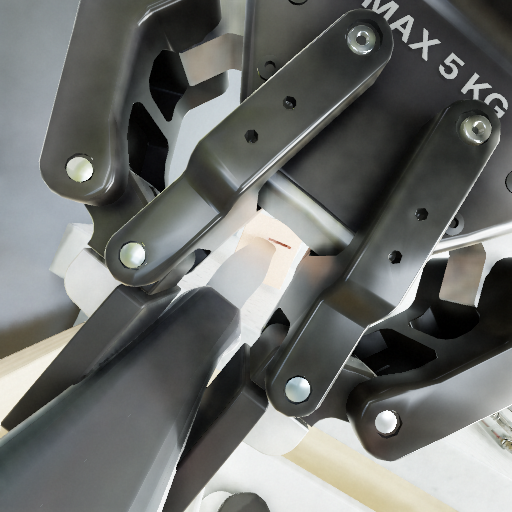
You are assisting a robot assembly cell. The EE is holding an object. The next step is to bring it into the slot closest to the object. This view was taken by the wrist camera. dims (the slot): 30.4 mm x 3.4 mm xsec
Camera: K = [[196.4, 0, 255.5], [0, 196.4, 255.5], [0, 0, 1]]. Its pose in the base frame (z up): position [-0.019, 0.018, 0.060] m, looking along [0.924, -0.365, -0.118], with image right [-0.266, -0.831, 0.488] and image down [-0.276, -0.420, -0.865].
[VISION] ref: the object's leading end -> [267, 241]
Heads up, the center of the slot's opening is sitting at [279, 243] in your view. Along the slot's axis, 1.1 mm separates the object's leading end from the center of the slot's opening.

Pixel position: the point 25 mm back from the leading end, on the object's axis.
[264, 245]

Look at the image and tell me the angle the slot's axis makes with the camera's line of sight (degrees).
11.4

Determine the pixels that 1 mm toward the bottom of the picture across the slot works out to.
0.8

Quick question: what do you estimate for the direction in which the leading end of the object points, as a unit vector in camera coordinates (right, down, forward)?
[0.19, -0.26, 0.95]

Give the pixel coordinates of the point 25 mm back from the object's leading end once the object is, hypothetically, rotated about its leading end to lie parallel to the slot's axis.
[270, 243]

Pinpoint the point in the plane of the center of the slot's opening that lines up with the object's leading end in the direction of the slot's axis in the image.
[267, 240]

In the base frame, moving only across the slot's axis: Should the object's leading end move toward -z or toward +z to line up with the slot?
+z

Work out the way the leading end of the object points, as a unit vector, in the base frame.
[0.90, -0.39, 0.21]

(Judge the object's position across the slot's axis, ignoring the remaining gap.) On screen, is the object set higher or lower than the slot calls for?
higher

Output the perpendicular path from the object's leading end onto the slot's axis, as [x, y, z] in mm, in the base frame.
[-3.7, -14.4, 4.6]

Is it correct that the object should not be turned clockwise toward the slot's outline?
Yes

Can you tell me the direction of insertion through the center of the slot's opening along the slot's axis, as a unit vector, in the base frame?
[0.97, -0.25, 0.00]

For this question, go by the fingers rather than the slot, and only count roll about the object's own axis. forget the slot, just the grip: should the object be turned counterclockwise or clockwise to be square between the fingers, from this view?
clockwise

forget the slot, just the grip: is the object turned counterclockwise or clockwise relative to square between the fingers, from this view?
counterclockwise

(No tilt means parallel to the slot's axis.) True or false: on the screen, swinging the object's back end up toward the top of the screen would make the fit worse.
False

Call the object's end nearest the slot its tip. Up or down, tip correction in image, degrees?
Down 6.0°

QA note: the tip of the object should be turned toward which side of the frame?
Left

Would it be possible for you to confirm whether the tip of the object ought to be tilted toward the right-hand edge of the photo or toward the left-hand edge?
It ought to be tilted toward the left-hand edge.
